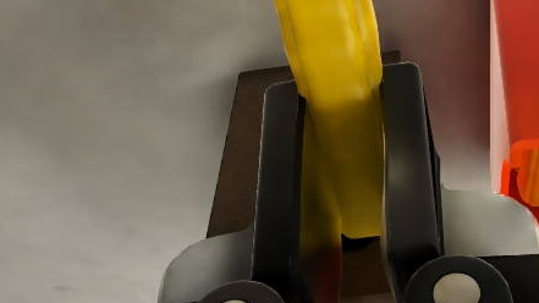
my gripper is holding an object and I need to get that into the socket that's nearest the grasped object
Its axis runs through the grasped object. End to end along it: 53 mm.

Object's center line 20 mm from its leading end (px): (351, 129)
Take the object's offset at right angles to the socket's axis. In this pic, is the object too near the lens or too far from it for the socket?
Too near
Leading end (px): (372, 220)
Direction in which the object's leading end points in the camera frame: [0.14, 0.76, 0.63]
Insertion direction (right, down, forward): [0.13, 0.71, 0.69]
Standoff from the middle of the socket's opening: 5 mm
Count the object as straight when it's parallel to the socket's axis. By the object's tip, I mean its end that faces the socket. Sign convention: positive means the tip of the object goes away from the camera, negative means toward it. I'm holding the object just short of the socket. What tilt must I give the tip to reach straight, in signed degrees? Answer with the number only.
5
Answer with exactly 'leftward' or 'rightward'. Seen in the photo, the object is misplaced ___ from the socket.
rightward
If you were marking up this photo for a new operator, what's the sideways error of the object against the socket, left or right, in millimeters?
Right, 5 mm
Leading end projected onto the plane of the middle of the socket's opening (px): (376, 238)
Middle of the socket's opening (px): (342, 225)
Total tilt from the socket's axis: 5°
